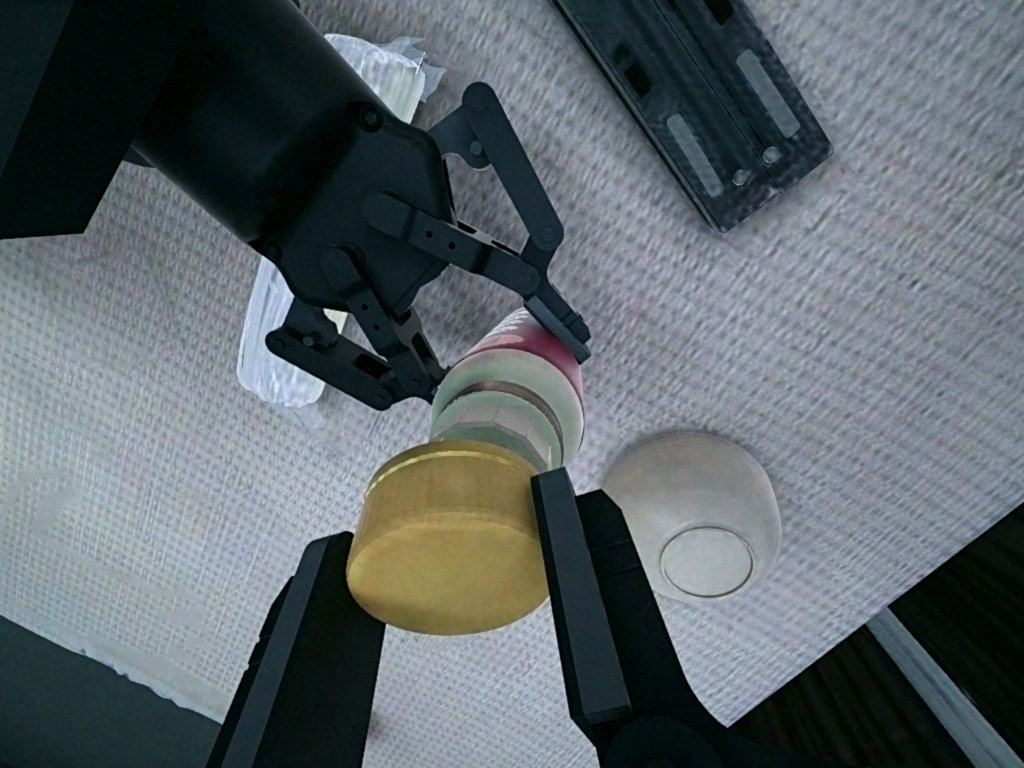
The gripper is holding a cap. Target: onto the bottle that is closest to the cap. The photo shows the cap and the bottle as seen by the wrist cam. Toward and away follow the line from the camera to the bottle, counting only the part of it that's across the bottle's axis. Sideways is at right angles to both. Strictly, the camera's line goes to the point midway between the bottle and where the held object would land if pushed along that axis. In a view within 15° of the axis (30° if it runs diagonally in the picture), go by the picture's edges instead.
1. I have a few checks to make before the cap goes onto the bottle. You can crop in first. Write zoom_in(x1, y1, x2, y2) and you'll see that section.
zoom_in(320, 340, 680, 700)
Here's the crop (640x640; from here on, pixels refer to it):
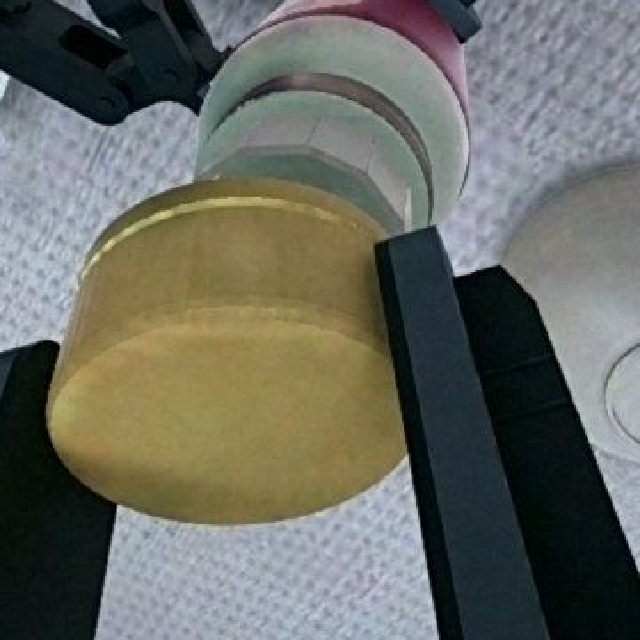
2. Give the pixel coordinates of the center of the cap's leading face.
(246, 297)
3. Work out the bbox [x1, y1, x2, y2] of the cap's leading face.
[80, 175, 405, 391]
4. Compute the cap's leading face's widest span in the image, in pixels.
325 px
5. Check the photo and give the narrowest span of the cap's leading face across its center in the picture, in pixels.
216 px
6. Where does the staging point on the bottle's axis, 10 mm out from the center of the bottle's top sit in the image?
(274, 296)
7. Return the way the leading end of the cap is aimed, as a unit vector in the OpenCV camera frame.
[-0.07, -0.55, 0.83]
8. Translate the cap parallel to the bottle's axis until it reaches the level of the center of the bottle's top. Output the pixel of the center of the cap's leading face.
(271, 241)
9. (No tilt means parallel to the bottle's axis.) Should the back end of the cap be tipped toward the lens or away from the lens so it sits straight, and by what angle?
Toward the lens, 10°
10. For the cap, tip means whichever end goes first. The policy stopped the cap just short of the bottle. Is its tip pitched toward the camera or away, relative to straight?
Its tip is pitched toward the camera.
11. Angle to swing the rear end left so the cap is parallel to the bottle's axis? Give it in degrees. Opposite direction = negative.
16
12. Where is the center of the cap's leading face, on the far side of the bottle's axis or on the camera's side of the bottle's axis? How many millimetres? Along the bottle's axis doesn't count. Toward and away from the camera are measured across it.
camera's side, 0.7 mm
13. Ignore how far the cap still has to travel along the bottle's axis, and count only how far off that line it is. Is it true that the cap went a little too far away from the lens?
No
